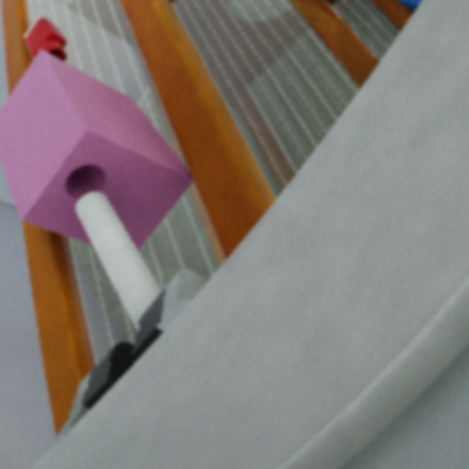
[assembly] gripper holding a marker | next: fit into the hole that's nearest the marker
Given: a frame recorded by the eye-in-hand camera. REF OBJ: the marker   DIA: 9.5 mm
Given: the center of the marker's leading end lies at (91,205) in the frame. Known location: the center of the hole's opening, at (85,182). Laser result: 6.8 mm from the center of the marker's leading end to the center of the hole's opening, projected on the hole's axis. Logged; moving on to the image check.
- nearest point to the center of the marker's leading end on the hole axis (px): (93,196)
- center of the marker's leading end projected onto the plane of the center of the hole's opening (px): (84,191)
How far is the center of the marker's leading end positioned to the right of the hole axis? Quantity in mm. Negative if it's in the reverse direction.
-1.6
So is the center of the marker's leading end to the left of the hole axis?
yes
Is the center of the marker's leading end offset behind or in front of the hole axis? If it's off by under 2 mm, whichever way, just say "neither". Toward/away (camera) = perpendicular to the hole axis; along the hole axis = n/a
behind
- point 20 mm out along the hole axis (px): (109,225)
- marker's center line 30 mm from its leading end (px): (131,277)
